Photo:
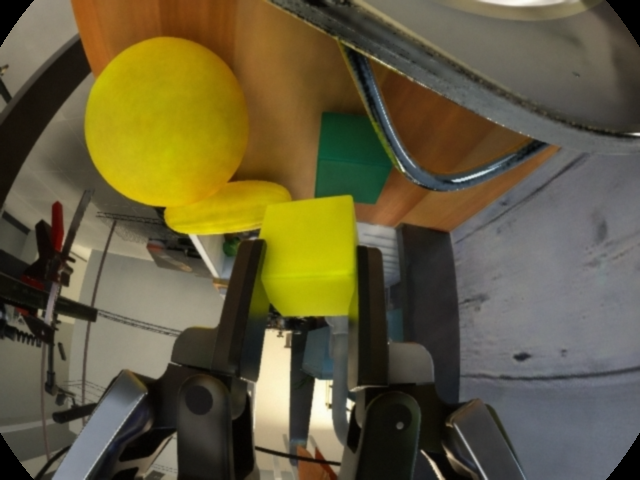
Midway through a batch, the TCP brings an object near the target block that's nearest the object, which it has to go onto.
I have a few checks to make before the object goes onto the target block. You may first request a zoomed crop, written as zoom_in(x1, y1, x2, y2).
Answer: zoom_in(160, 80, 440, 360)
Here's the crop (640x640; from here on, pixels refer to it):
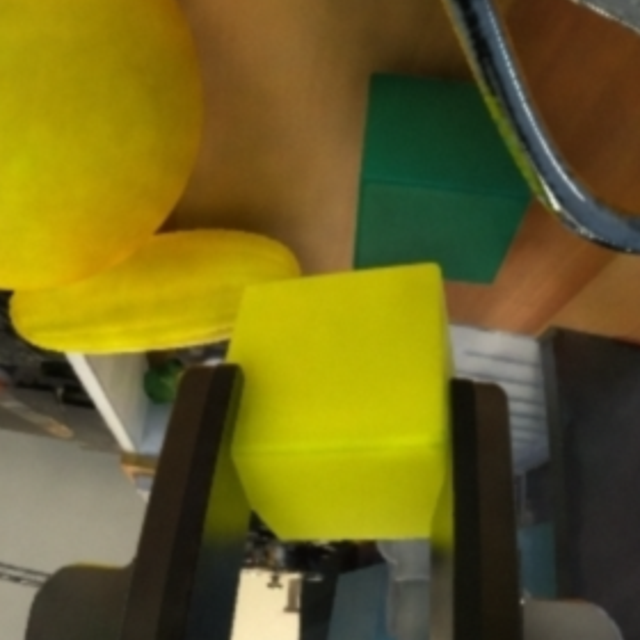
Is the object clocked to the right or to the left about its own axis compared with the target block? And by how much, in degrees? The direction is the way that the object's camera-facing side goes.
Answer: left, 16°
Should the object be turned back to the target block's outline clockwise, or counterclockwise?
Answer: clockwise
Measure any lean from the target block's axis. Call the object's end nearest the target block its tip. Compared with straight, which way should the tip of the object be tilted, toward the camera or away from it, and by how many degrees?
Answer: Toward the camera, 14°
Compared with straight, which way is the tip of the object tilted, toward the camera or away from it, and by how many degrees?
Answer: Away from the camera, 14°
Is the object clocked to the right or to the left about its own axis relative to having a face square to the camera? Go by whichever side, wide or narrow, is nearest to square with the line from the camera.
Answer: left
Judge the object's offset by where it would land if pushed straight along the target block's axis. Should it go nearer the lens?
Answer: No
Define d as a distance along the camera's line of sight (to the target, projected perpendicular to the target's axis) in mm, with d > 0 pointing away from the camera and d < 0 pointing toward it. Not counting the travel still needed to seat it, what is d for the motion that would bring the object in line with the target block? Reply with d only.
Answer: 3
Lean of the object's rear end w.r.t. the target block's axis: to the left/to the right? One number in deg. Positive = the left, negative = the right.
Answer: -1
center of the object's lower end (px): (358, 335)
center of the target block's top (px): (434, 238)
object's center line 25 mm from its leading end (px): (347, 474)
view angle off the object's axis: 50°
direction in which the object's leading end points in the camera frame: [0.06, -0.79, 0.61]
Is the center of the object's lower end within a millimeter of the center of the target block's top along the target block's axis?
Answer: no
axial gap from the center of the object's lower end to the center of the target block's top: 22 mm
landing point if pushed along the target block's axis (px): (367, 227)
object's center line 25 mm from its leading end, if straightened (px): (347, 488)
